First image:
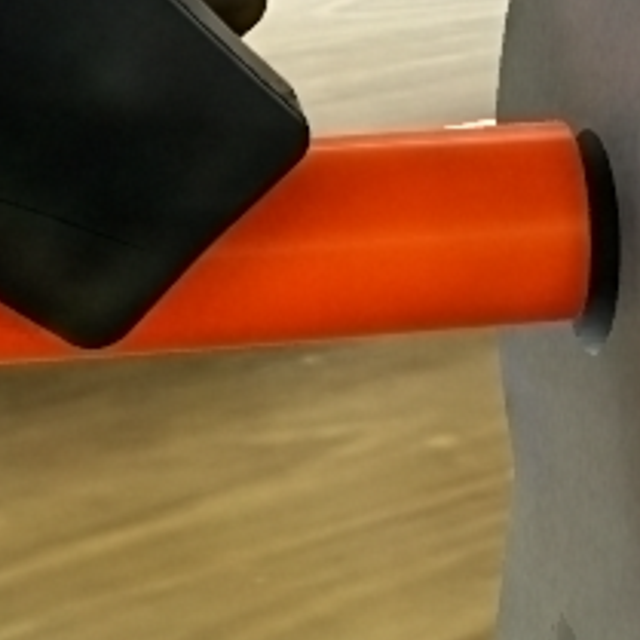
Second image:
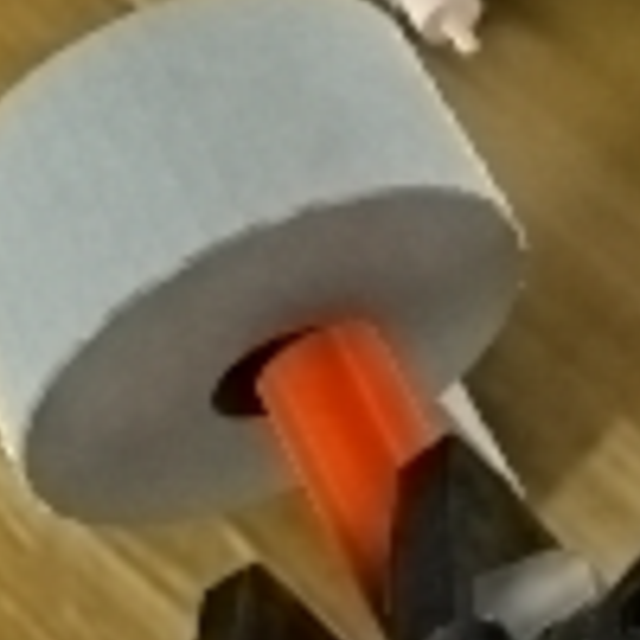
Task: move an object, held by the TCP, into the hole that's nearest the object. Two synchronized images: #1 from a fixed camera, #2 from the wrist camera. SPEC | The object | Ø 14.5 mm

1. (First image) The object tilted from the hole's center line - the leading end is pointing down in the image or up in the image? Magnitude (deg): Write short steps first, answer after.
Leading end at (569, 219)
20 mm back along its center line: (294, 240)
If it were straight, that would be at (296, 228)
The difference has a component of 12.0 px down in the image
At about 14.18 px/mm, that's 12.0 / 14.18 = 0.8 mm
Its tail end leans asin(0.8 / 20) = 2° that way, so its leading end points up in the image
Answer: up, 2 degrees
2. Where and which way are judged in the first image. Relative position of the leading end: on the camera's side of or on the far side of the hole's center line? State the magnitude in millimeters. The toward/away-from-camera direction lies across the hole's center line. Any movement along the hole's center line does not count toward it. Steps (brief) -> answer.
The first image: leading end at (569, 219), hole at (588, 240)
The second image: leading end at (315, 358), hole at (280, 374)
Let g be the gap along the axis, d the offset away from the first image's camera, and s the offset downward in the first image
s ≈ -1.6 mm
In the first image it looks 1.4 mm out along the axis: 0.96 g + 0.27 d = 1.4
In the second image it looks 4.2 mm across the axis (right is positive): -0.69 d + 0.72 s = 4.2
Solving: g = 3.6 mm, d = -7.8 mm
Answer: camera's side, 7.8 mm
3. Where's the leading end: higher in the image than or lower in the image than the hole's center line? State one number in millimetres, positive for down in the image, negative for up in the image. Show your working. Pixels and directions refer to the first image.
Leading end at (569, 219), hole at (588, 240)
Gap along the axis ≈ 3.6 mm
Pushed straight in, it lands at (616, 218)
Its miss has a component of 21.4 px up in the image
Scale that way ≈ 13.4 px/mm
Offset = 21.4 / 13.4 = 1.6 mm
Answer: -1.6
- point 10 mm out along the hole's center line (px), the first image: (460, 245)
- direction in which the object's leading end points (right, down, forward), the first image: [0.96, -0.04, 0.28]
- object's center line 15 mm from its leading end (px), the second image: (375, 474)
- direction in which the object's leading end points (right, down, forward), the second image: [-0.45, -0.83, 0.34]
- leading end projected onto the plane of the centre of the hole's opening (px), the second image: (302, 332)
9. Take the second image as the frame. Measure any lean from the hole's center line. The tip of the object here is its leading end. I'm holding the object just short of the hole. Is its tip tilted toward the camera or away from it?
Toward the camera.
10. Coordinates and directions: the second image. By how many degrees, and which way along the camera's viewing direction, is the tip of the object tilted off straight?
4° toward the camera
